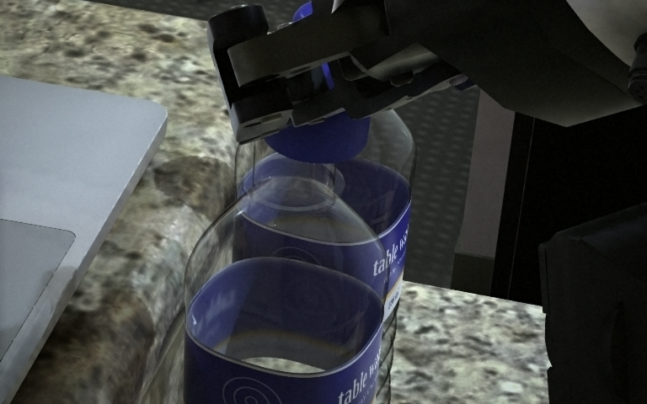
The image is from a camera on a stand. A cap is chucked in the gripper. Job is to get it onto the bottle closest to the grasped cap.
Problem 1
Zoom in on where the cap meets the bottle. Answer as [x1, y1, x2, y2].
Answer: [160, 60, 380, 280]
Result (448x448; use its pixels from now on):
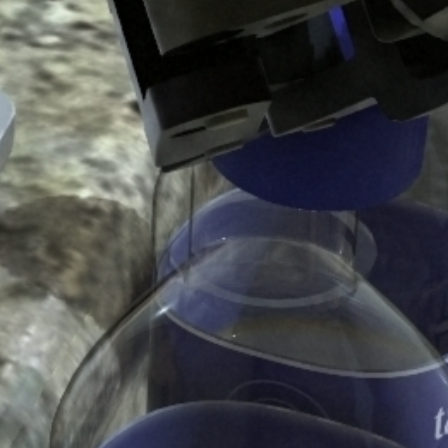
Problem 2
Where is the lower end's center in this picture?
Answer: (314, 151)
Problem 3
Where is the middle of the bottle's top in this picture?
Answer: (277, 166)
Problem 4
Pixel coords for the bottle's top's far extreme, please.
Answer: (280, 124)
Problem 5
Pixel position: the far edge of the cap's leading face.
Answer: (318, 93)
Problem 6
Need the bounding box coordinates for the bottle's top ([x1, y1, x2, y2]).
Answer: [192, 124, 362, 209]
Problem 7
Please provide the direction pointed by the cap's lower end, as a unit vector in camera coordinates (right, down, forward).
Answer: [-0.10, 0.80, 0.58]
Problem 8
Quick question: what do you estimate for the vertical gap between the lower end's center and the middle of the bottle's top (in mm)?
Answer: 11.2 mm
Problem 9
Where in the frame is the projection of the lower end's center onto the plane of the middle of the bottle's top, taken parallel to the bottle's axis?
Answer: (309, 218)
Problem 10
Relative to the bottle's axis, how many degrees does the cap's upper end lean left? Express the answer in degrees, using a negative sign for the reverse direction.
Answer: -2.3
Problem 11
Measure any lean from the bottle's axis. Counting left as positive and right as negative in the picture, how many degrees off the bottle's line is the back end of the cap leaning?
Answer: -2.3°
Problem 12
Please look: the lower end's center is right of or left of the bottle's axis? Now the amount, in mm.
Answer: right, 5.3 mm
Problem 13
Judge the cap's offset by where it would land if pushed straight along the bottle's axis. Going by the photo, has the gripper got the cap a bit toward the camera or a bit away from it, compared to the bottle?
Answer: A bit toward the camera, 14.6 mm.
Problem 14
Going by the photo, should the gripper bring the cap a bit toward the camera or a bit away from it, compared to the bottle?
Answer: A bit away from the camera, 14.6 mm.
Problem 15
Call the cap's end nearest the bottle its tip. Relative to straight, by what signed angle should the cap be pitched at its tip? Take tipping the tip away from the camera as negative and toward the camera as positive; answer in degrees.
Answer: +4.0°
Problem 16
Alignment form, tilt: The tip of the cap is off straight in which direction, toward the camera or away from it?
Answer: The tip is off straight by 4.0° away from the camera.
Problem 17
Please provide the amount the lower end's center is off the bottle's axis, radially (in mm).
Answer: 15.5 mm
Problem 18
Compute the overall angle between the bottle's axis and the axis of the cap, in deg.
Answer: 4.6 deg
